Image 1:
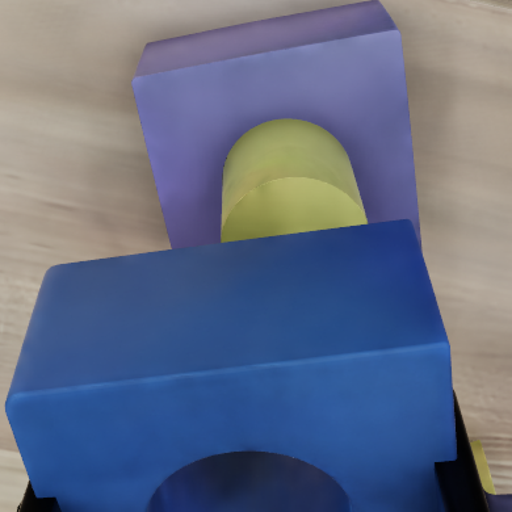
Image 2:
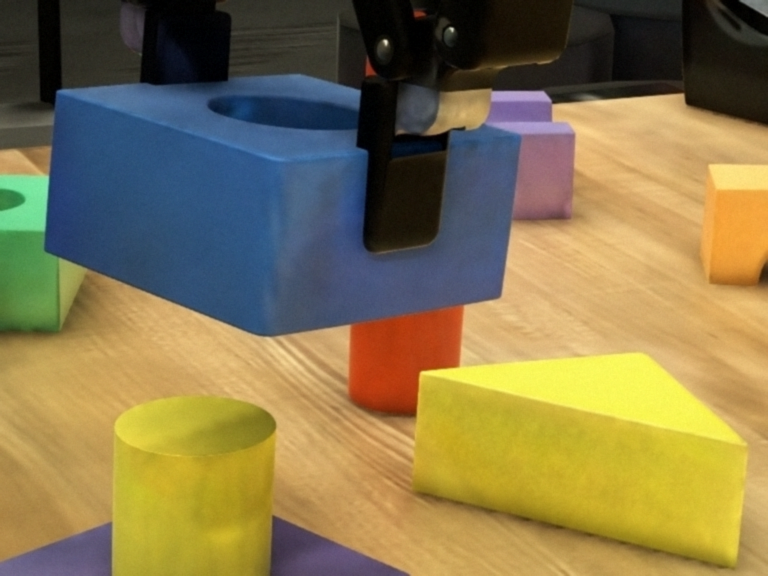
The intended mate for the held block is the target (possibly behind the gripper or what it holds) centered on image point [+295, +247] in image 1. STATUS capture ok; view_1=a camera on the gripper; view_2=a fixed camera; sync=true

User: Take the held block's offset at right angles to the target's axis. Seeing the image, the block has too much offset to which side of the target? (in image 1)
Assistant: The left
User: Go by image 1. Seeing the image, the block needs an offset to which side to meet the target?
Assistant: The right
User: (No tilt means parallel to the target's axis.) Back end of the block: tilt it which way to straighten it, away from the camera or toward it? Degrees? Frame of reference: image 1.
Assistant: Toward the camera, 6°
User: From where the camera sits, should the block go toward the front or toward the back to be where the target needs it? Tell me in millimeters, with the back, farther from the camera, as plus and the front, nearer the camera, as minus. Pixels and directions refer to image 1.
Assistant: -13.2 mm
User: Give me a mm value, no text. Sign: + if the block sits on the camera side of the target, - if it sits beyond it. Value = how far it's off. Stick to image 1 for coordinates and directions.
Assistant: -13.2
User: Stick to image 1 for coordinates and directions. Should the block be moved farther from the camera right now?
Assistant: No
